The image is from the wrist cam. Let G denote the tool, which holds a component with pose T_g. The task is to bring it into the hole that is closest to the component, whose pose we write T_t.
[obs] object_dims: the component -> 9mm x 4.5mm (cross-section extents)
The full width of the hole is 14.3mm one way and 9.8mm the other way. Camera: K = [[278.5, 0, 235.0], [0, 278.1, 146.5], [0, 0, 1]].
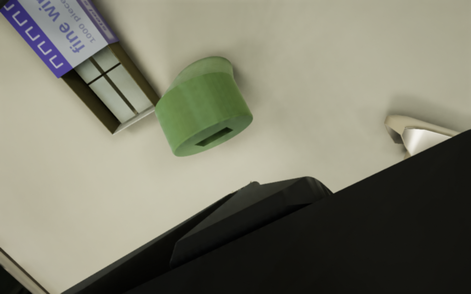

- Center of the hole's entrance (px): (214, 137)
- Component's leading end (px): (241, 187)
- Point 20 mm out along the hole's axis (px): (236, 183)
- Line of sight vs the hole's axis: 76°
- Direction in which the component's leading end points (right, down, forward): [-0.48, -0.87, -0.02]

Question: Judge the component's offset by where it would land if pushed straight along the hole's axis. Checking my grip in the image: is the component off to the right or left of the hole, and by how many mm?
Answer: Right, 1 mm

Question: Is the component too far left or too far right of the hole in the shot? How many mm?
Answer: Right, 1 mm

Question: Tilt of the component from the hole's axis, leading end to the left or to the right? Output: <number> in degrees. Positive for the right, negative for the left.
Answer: -3

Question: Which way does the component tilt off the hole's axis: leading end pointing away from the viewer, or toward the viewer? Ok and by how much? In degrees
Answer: Toward, 11°

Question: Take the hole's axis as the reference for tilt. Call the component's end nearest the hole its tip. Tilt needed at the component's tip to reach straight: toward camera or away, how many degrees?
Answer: Away, 11°
